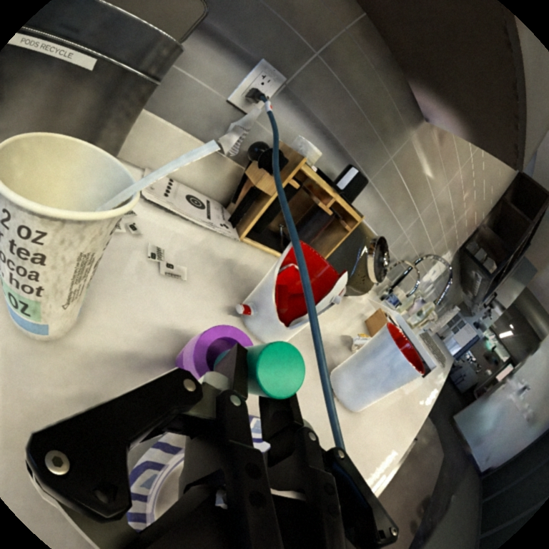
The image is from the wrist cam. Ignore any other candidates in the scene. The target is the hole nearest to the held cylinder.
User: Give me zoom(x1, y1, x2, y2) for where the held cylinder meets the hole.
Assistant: zoom(200, 310, 310, 420)
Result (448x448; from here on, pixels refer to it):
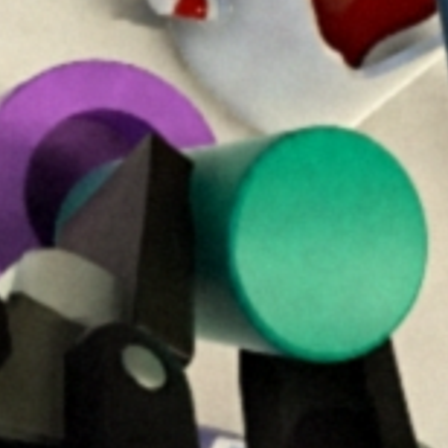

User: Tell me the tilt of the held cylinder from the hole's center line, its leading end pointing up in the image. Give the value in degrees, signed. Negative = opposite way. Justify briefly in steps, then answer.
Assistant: Leading end at x=133, y=241
50 mm back along its center line: x=288, y=244
If it were straight, that would be at x=286, y=234
The difference has a component of 9.9 px down in the image
At about 7.85 px/mm, that's 9.9 / 7.85 = 1.3 mm
Its back end leans asin(1.3 / 50) = 1° that way, so its leading end points up in the image
Final answer: +1

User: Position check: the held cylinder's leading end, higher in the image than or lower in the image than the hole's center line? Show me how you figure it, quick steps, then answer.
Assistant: Leading end at x=133, y=241, hole at x=108, y=194
Gap along the axis ≈ 0.6 mm
Pushed straight in, it lands at x=131, y=241
Its miss has a component of 48.6 px down in the image
Scale that way ≈ 5.85 px/mm
Offset = 48.6 / 5.85 = 8.3 mm
Final answer: Lower

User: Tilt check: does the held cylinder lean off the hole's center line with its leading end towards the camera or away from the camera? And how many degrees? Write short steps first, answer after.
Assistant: If it were straight, the held cylinder would be seen about 22° from end-on
It's seen about 23° from end-on
Its back end leans 23 - 22 = 1° away from the camera, so its leading end points towards the camera
Final answer: Towards, 1 degree

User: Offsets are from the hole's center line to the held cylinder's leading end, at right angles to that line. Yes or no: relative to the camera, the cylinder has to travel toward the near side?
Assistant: Yes

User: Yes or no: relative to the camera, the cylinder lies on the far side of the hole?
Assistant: Yes

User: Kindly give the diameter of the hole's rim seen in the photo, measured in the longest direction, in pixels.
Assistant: 174 px

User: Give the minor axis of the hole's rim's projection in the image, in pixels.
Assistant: 162 px

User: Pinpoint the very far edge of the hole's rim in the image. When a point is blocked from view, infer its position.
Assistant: x=187, y=188

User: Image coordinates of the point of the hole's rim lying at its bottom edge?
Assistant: x=117, y=281

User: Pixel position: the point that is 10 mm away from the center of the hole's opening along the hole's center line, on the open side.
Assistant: x=130, y=191

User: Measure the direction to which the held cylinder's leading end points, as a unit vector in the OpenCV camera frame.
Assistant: [-0.53, 0.33, 0.78]

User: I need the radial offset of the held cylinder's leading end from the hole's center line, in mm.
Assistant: 8.9 mm
